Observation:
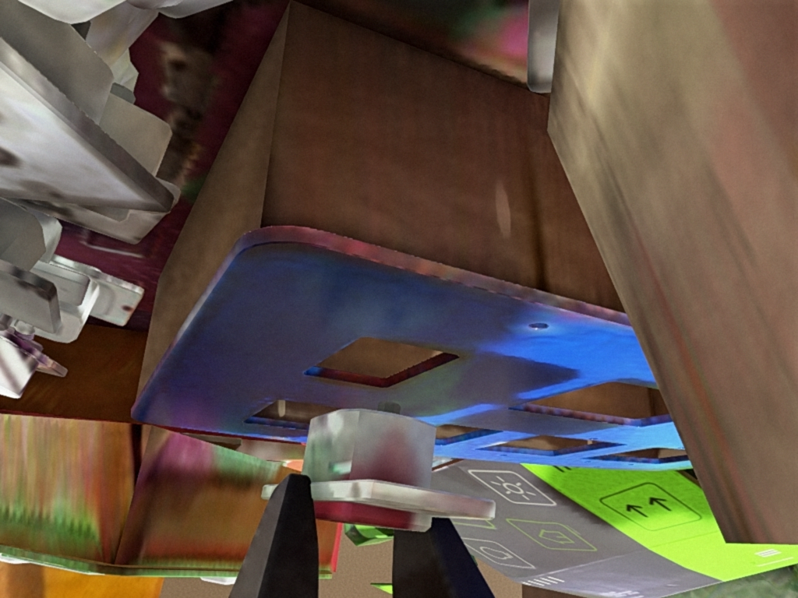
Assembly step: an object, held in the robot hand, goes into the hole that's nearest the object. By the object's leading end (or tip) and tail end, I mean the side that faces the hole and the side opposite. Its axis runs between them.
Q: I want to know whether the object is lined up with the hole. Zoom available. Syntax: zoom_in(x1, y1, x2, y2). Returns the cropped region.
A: zoom_in(210, 278, 530, 598)
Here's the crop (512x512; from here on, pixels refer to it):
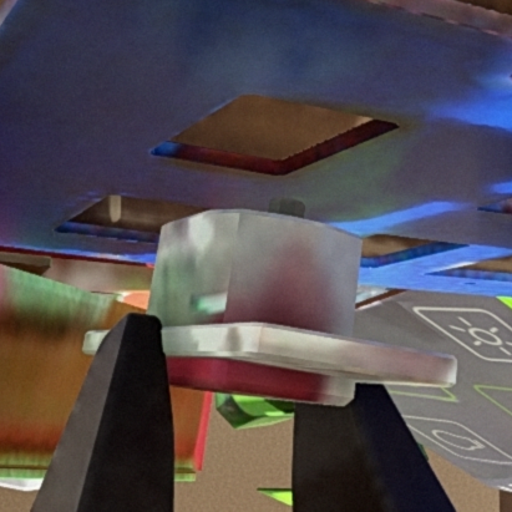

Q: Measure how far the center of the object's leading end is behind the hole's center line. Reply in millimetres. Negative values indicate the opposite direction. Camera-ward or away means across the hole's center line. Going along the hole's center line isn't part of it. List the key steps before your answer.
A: Leading end at [262, 207], hole at [265, 139]
Gap along the axis ≈ 8.3 mm
Pushed straight in, it lands at [266, 142]
Its miss has a component of 3.4 px away from the viewer
Scale that way ≈ 2.01 px/mm
Offset = 3.4 / 2.01 = 1.7 mm
=> 1.7
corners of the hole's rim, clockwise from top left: [146, 152], [245, 92], [403, 123], [280, 174]
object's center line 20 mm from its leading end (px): [239, 377]
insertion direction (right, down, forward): [0.05, -0.93, 0.36]
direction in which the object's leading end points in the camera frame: [0.12, -0.93, 0.36]
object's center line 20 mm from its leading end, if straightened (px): [251, 378]
